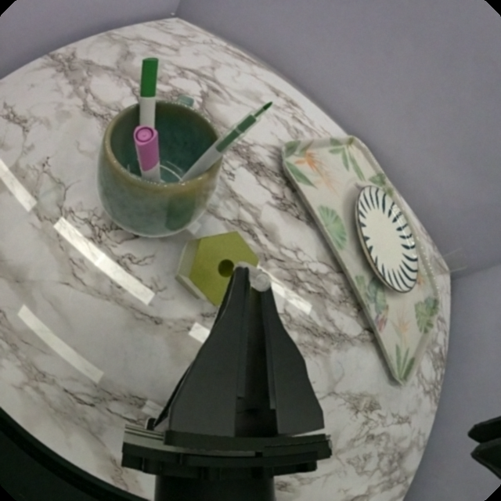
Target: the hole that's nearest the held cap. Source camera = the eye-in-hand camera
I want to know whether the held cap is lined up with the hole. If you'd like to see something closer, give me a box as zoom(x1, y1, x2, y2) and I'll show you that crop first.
zoom(160, 200, 280, 320)
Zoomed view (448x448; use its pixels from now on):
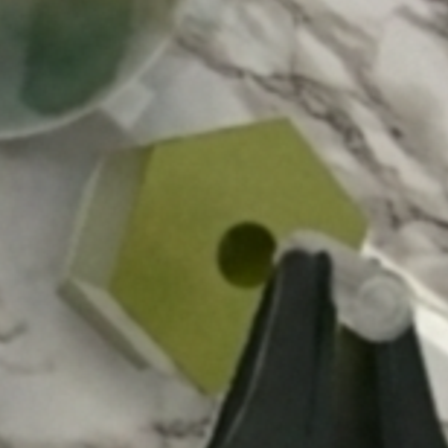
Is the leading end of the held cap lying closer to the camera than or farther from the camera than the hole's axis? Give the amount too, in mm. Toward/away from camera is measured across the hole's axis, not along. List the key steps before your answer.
Leading end at [304, 260], hole at [248, 255]
Gap along the axis ≈ 33.4 mm
Pushed straight in, it lands at [226, 249]
Its miss has a component of 22.4 px closer to the camera
Scale that way ≈ 4.55 px/mm
Offset = 22.4 / 4.55 = 4.9 mm
So: Closer, 4.9 mm
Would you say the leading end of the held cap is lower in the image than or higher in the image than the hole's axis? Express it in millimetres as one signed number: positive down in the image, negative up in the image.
-0.6
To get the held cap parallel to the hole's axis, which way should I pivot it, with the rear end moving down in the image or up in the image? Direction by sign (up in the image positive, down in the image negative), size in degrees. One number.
6
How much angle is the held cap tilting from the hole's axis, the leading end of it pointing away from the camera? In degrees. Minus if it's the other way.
13
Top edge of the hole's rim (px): [253, 221]
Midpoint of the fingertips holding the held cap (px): [307, 326]
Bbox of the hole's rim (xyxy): [216, 221, 278, 289]
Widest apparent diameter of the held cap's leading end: 63 px
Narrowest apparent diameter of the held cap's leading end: 60 px
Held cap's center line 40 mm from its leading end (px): [381, 305]
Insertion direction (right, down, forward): [-0.50, 0.00, 0.87]
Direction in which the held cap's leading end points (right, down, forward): [-0.27, -0.06, 0.96]
